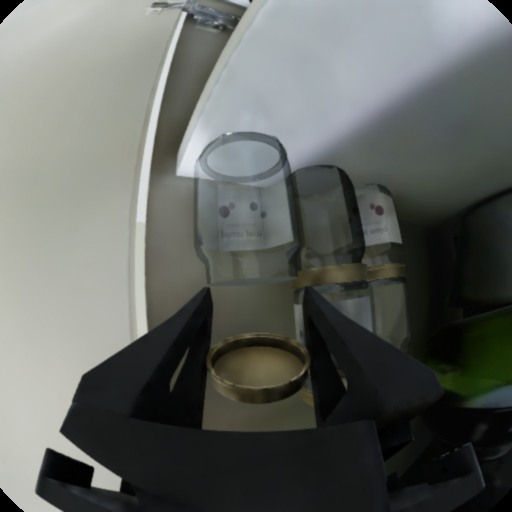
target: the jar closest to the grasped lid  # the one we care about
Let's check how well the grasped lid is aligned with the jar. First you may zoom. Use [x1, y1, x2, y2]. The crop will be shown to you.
[180, 230, 380, 430]
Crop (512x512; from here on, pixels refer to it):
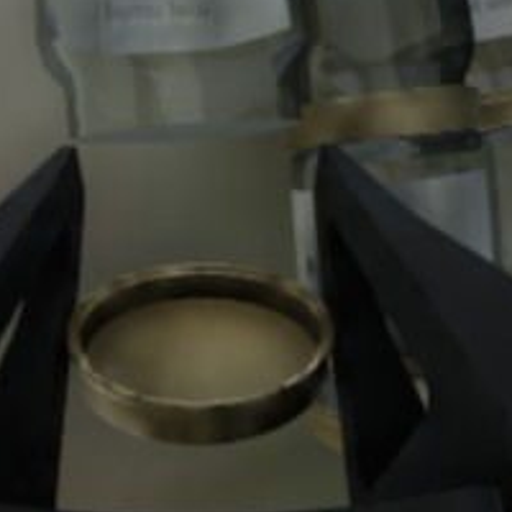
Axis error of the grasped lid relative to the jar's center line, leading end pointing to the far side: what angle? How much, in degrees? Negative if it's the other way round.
-19
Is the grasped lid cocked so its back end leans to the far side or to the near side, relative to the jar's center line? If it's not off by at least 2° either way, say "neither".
Far side
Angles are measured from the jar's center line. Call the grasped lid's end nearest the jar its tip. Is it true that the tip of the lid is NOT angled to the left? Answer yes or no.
yes
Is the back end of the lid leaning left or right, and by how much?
Left, 3°
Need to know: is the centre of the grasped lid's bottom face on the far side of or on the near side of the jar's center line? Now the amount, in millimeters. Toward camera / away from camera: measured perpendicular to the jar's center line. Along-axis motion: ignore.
Can't tell exactly from this view: somewhere between 17.0 mm to the near side and 10.0 mm to the far side. A closer look or another angle would help.
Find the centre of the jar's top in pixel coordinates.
(186, 133)
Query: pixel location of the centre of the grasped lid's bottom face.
(200, 321)
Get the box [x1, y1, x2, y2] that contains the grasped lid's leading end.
[66, 262, 335, 405]
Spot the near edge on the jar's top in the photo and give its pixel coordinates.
(185, 123)
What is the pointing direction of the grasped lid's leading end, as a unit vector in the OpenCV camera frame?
[-0.01, -0.99, -0.14]
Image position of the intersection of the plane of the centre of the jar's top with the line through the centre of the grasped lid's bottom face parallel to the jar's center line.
(185, 134)
